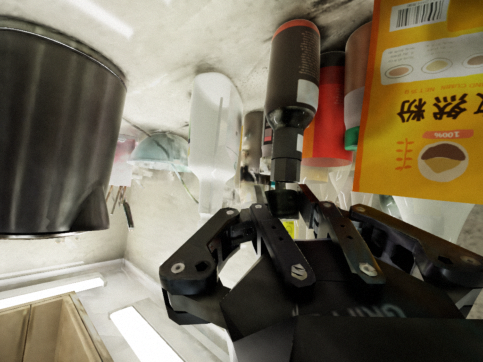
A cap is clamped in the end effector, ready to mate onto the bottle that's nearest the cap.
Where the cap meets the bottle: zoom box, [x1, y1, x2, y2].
[220, 150, 320, 250]
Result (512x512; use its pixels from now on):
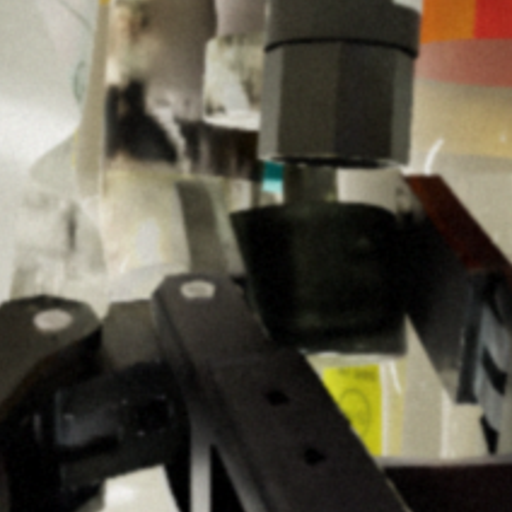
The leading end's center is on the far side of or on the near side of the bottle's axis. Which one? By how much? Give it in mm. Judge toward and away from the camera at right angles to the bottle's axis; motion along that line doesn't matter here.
Hard to tell from this view: somewhere between 37.0 mm to the near side and 15.0 mm to the near side. A closer look or another angle would help.
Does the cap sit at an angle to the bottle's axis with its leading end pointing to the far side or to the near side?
far side
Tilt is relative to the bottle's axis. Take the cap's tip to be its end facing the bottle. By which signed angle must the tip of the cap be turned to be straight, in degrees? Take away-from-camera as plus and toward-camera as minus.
-10°
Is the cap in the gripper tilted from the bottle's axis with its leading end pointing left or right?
left
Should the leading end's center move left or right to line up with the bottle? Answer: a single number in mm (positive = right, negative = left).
5.3
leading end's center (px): (298, 222)
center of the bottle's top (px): (331, 162)
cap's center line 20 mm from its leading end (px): (308, 337)
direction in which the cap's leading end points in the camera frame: [-0.03, -0.96, 0.27]
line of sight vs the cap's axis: 79 degrees
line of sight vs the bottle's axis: 85 degrees
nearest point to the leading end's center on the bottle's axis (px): (327, 226)
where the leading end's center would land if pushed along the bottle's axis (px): (303, 152)
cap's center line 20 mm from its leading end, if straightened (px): (291, 336)
